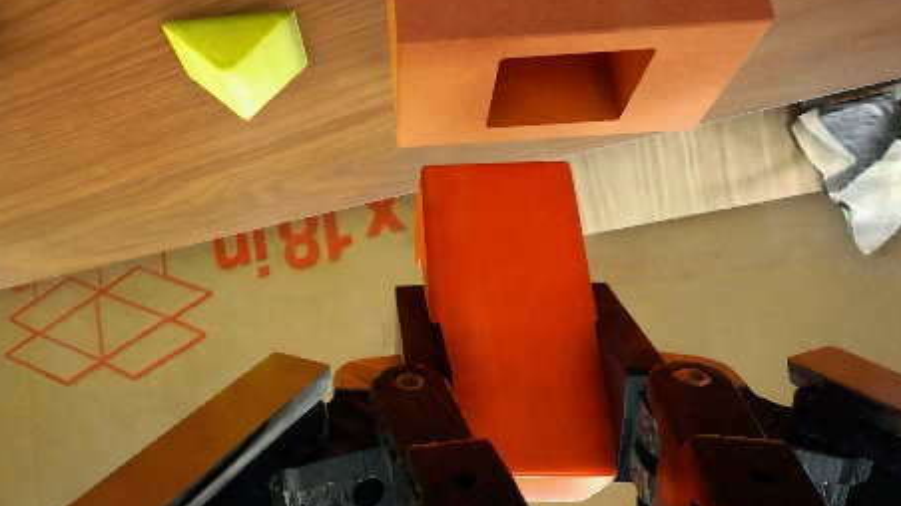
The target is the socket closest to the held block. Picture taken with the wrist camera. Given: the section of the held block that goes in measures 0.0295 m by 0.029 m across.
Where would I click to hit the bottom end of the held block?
(485, 194)

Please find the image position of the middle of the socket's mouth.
(563, 91)

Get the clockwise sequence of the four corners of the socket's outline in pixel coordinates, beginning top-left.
(500, 58), (657, 48), (618, 120), (484, 128)

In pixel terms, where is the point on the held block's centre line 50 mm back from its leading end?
(512, 434)

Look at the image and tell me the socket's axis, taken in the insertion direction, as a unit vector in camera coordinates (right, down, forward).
[-0.03, -0.93, 0.36]

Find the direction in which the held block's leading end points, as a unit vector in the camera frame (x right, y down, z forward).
[-0.01, -0.89, 0.46]

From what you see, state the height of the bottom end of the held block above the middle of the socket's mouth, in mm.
26.2 mm

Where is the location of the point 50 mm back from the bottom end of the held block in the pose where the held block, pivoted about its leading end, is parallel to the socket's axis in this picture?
(512, 438)

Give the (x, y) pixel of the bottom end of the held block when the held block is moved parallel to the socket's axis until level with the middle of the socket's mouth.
(474, 86)

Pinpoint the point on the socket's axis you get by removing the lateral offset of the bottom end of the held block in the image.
(580, 198)

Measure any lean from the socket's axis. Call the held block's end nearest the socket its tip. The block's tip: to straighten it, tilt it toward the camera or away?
Toward, by 6°.

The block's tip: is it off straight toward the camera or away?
Away, by 6°.

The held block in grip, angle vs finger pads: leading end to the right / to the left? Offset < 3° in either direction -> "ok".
ok

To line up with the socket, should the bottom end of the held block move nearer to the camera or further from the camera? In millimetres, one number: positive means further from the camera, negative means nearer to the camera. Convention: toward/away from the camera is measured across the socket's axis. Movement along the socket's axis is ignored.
9.1

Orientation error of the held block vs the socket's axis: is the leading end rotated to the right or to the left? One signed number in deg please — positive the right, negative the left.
-1

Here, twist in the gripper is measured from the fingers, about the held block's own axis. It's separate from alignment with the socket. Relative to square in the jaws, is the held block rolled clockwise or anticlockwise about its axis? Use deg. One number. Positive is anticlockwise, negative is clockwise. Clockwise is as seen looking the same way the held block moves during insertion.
0

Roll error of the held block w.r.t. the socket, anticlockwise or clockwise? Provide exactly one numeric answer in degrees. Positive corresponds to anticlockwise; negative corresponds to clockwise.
-2
